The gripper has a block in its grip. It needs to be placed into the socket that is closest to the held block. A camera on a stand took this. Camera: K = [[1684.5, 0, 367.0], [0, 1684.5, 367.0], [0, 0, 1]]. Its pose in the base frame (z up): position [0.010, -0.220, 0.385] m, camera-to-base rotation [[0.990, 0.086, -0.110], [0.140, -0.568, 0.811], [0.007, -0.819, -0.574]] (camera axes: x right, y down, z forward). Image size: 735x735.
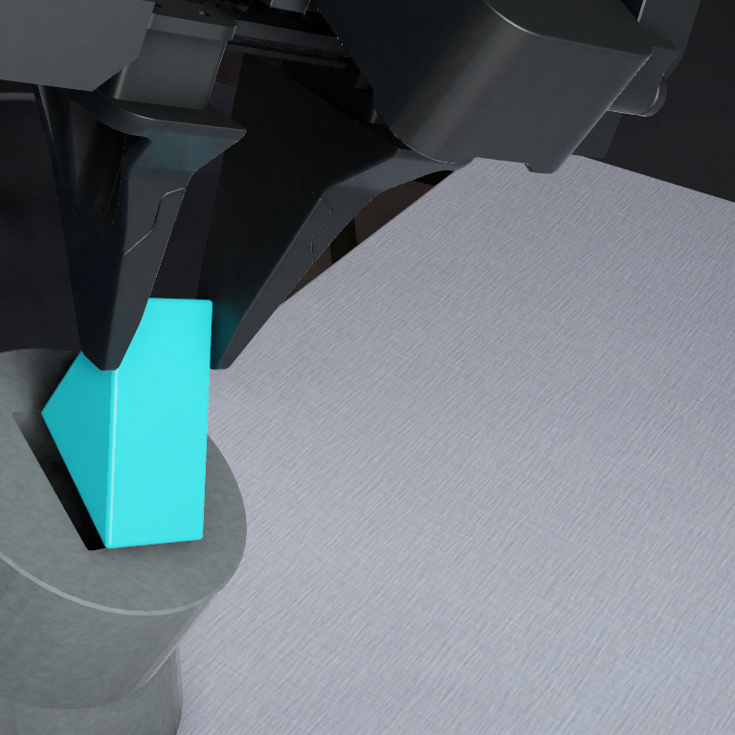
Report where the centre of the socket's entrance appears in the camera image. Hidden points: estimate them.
(98, 473)

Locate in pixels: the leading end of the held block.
(119, 476)

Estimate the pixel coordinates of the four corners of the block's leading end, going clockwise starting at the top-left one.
(38, 412), (133, 409), (201, 541), (104, 550)

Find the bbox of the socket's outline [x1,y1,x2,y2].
[10, 402, 185, 551]

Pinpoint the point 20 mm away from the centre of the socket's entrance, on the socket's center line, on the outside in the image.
(134, 420)

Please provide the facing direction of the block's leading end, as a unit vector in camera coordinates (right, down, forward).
[-0.53, 0.65, 0.54]

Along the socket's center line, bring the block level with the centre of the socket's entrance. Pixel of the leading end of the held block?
(114, 485)

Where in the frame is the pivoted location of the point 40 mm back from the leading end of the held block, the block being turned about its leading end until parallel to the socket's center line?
(196, 367)

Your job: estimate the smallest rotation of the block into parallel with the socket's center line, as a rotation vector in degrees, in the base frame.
[0, -1, 0]

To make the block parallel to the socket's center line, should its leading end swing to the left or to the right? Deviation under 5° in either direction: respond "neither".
neither

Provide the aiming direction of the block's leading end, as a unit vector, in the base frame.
[-0.53, 0.00, -0.85]

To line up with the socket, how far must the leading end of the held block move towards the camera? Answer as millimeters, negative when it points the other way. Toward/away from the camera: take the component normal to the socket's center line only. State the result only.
-0.3

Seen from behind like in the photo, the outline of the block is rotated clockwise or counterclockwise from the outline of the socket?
clockwise

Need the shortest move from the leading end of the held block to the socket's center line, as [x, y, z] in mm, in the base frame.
[-4.0, 0.9, 2.4]
